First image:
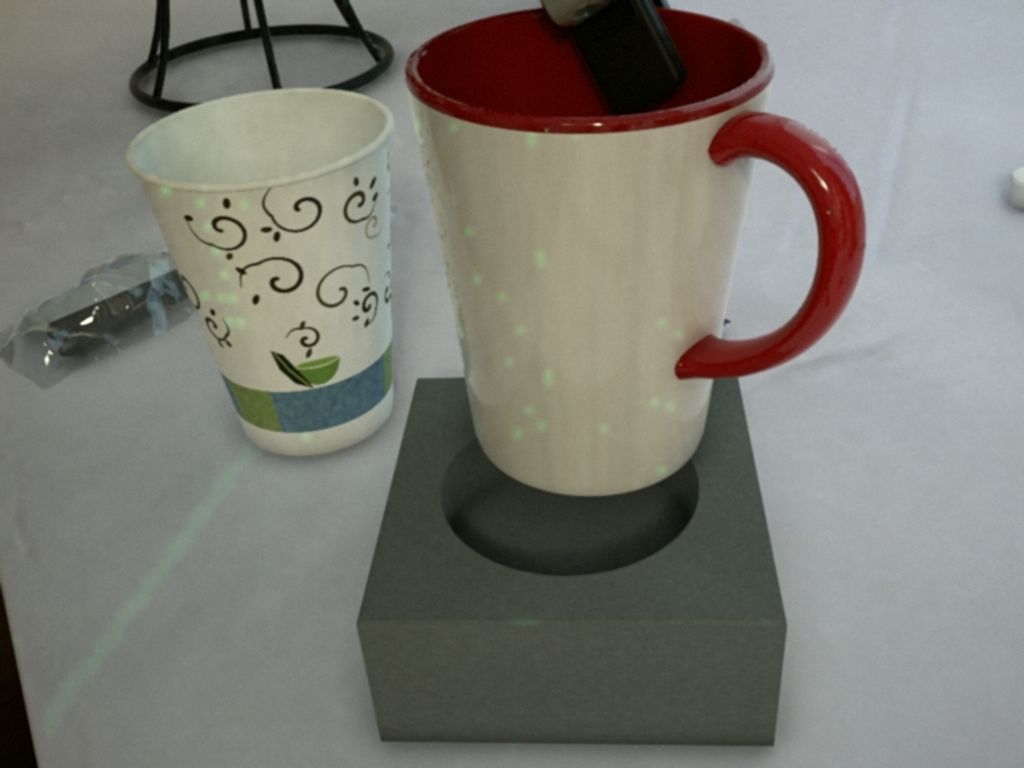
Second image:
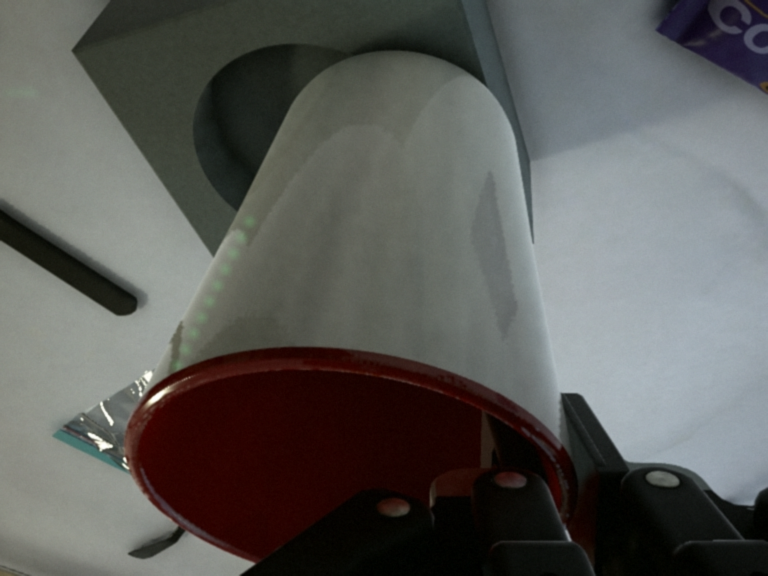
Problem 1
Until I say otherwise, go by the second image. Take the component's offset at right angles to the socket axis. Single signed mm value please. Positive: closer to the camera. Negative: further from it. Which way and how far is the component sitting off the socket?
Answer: 9
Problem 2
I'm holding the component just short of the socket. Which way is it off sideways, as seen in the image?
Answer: Right.
